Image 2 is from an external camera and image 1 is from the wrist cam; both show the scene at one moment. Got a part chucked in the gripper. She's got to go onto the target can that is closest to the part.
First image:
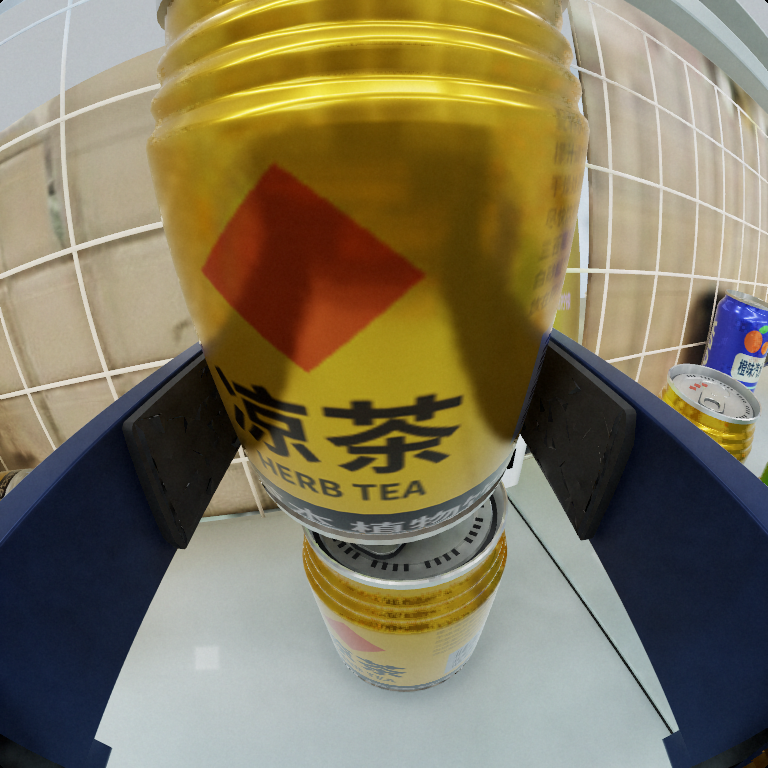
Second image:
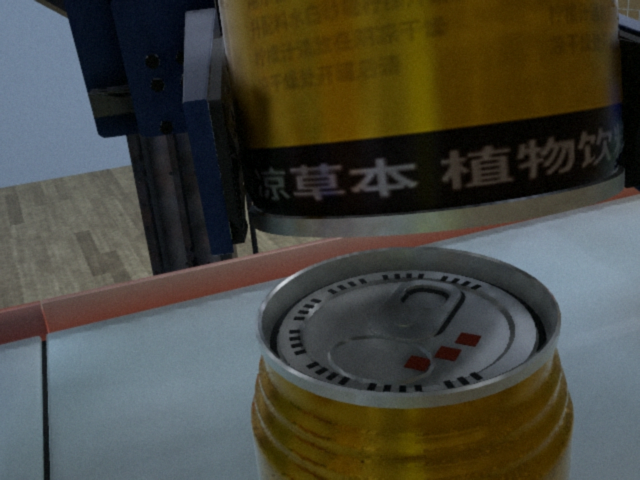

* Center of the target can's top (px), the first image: (403, 494)
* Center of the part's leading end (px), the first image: (380, 424)
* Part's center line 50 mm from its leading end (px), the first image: (371, 223)
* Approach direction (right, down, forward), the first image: [0.05, 0.88, 0.47]
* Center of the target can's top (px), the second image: (403, 306)
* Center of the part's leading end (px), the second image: (430, 200)
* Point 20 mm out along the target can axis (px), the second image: (399, 211)
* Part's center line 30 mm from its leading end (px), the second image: (413, 29)
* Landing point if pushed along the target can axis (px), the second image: (432, 308)
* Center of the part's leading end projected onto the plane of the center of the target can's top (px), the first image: (384, 489)

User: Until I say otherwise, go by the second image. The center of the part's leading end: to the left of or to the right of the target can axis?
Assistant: Right

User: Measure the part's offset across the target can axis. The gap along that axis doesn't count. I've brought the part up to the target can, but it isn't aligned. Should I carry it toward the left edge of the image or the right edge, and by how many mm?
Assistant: The left edge, 6 mm

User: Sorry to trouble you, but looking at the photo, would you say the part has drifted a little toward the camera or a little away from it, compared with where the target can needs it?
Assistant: toward

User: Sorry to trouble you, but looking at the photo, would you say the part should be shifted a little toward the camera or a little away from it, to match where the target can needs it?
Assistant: away

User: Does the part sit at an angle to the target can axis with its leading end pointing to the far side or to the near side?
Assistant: Near side

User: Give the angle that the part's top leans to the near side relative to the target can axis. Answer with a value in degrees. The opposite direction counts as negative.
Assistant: -12

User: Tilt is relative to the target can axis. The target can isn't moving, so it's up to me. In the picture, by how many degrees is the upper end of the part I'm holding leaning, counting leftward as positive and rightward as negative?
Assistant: 4°

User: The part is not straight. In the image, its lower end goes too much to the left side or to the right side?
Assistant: right

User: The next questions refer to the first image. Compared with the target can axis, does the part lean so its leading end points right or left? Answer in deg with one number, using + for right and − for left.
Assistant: -1

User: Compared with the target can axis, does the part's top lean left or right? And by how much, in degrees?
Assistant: Right, 1 degree
